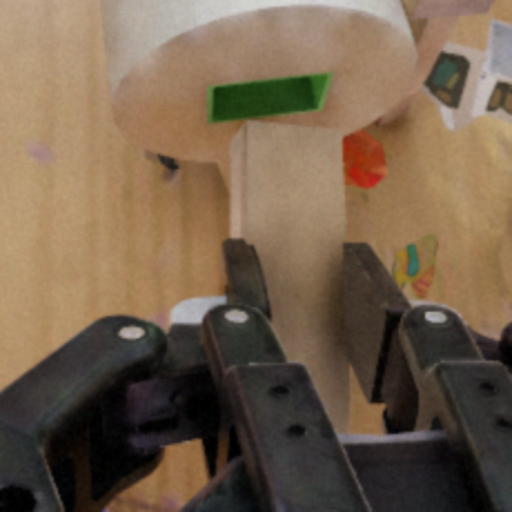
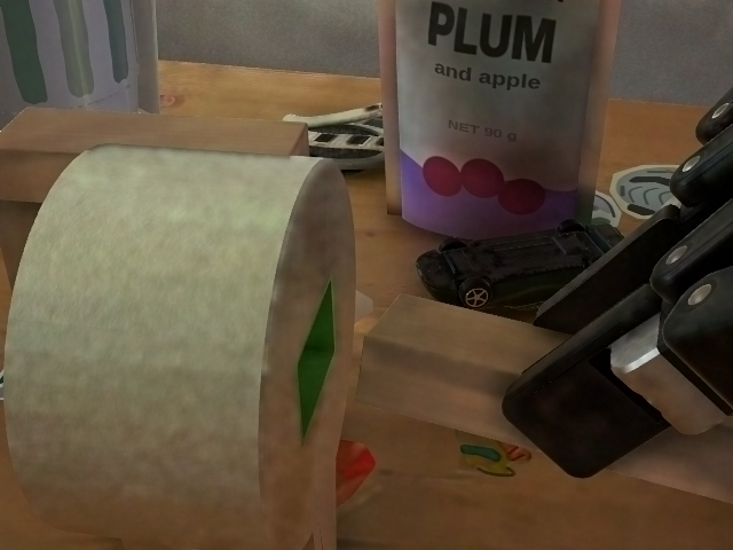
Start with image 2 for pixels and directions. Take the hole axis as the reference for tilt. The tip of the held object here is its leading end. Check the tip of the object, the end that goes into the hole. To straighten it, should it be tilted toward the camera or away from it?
Toward the camera

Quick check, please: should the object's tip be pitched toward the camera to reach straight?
Yes

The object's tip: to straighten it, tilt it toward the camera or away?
Toward, by 4.0°.

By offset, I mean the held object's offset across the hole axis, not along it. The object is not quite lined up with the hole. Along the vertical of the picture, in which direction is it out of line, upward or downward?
Upward

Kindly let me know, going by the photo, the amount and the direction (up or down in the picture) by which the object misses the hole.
Up, 3.7 mm

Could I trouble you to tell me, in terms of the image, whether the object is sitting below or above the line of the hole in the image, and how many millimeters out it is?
Above, 3.7 mm

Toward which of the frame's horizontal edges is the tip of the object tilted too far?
Toward the top edge
